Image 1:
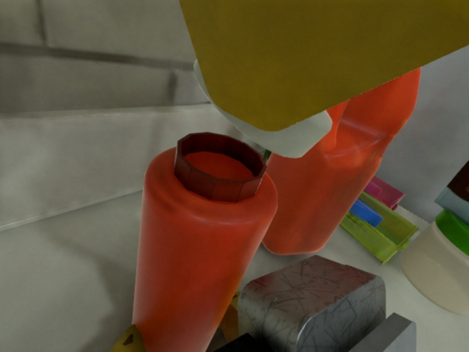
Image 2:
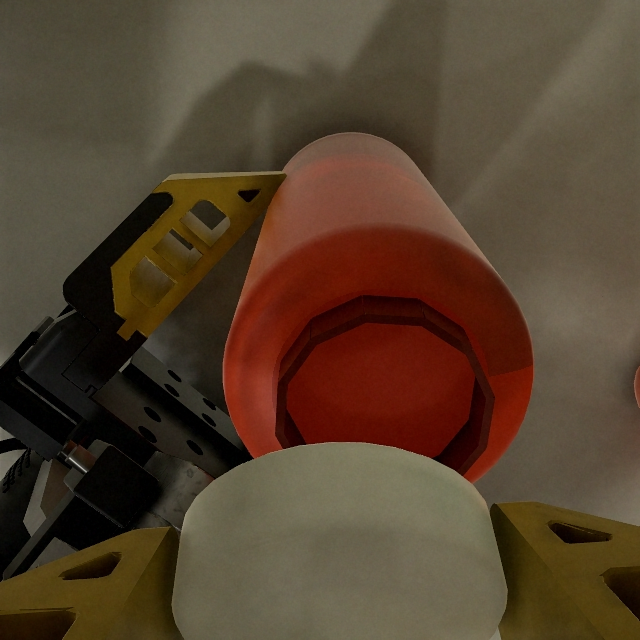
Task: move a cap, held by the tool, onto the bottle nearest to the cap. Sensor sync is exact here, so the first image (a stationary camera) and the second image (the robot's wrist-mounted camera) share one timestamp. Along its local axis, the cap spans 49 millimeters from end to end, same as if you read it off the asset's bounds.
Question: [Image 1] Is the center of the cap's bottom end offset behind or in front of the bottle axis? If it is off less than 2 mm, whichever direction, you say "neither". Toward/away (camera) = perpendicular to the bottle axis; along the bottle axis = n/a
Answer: In front
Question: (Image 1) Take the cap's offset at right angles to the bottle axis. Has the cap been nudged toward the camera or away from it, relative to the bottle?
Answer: Toward it
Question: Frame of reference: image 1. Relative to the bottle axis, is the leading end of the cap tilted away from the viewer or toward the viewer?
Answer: Away
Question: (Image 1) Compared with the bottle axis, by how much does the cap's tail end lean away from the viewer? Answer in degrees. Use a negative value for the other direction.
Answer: -1.6
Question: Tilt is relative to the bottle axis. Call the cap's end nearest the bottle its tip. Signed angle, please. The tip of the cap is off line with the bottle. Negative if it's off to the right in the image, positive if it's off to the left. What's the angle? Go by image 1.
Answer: 20.5°
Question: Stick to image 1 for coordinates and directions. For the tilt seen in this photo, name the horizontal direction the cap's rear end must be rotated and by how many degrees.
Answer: Left, 20.5°
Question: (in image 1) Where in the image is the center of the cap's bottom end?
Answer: (251, 109)
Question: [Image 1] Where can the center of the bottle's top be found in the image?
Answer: (222, 154)
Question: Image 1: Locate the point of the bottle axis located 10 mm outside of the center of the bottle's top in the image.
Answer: (229, 129)
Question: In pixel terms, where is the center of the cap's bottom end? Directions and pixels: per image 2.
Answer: (336, 534)
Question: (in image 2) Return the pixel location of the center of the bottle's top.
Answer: (383, 415)
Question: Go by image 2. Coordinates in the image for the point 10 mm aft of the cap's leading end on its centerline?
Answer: (339, 606)
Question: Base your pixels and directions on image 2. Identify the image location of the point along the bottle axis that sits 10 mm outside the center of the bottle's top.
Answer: (388, 448)
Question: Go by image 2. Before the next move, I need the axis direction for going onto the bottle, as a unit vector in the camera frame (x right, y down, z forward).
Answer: [0.01, -0.35, 0.94]
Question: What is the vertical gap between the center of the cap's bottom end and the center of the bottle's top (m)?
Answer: 0.0218 m
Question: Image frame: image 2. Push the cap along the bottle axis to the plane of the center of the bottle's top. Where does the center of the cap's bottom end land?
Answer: (334, 450)
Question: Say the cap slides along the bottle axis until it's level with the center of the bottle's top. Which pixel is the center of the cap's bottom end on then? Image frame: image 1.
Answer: (232, 169)
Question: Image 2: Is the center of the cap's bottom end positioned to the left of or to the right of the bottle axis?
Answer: Left
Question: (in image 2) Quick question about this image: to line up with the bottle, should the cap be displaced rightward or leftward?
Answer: It should be displaced rightward.
